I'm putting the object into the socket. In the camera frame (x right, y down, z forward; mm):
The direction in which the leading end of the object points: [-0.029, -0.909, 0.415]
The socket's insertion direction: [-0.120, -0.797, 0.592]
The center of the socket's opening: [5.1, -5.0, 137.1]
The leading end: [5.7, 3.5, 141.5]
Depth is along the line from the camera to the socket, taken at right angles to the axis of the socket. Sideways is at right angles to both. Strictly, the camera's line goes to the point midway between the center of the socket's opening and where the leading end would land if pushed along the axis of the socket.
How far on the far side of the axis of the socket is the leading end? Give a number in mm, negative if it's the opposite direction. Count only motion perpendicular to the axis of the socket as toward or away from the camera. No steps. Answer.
8.5
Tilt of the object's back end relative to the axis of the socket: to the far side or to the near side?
Far side
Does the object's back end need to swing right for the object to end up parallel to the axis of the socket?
Yes
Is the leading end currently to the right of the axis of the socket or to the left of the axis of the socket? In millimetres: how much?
1.0 mm left
